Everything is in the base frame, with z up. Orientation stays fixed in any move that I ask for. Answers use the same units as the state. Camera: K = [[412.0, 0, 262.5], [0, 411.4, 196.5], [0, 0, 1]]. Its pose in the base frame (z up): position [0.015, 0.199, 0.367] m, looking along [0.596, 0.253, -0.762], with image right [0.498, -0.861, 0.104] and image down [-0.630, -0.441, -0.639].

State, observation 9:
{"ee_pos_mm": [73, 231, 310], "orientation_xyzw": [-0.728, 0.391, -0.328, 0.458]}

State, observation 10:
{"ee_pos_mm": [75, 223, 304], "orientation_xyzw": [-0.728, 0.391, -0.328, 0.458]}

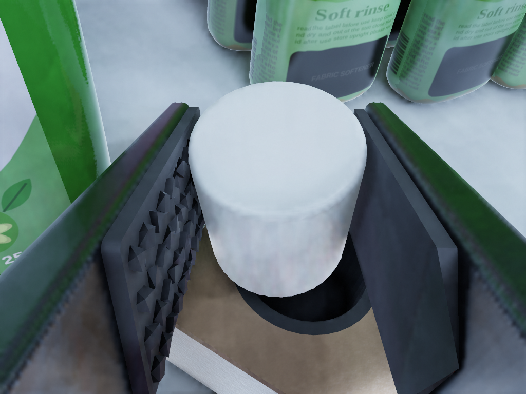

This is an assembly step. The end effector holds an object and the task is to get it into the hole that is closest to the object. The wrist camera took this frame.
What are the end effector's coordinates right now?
[75, 223, 304]
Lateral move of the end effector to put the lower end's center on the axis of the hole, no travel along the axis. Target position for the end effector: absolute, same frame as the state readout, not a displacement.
[80, 216, 304]
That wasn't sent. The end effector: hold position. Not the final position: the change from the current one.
[0, 0, 0]
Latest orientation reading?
[-0.728, 0.391, -0.328, 0.458]
